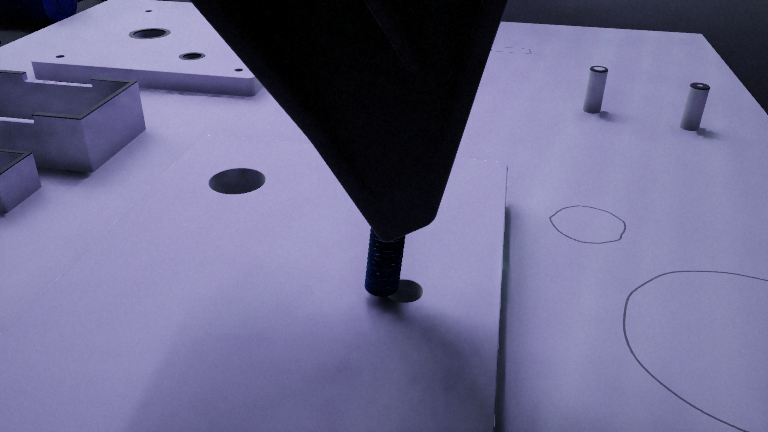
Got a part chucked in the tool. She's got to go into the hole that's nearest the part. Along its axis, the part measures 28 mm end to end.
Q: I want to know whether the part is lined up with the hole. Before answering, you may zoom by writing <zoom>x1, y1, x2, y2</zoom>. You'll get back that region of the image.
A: <zoom>330, 200, 470, 340</zoom>
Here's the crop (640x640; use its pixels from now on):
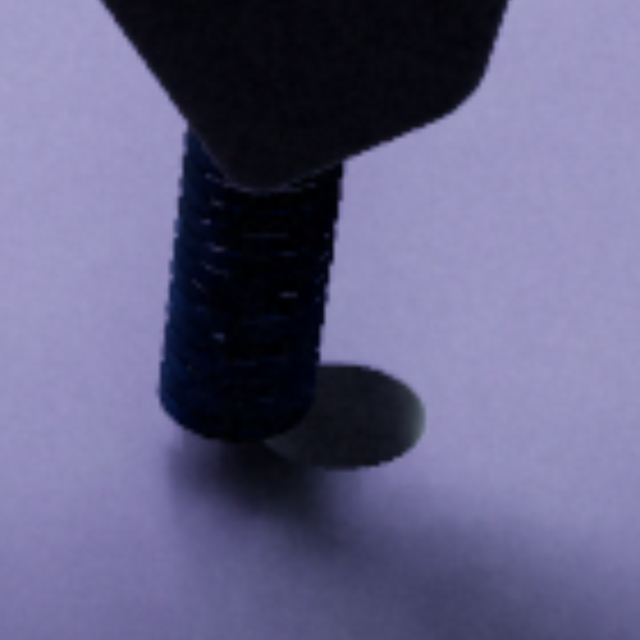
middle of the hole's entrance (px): (339,413)
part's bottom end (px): (235,397)
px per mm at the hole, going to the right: 19.3
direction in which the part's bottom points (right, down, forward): [-0.10, 0.84, 0.53]
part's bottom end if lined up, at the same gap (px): (340,374)
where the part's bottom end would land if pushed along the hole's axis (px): (234,436)
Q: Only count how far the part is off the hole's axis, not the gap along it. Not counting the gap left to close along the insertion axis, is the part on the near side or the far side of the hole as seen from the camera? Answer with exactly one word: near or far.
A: near
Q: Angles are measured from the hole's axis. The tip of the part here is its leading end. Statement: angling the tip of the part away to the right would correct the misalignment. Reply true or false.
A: true
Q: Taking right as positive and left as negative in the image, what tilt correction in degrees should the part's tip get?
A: 5°
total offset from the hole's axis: 5.8 mm
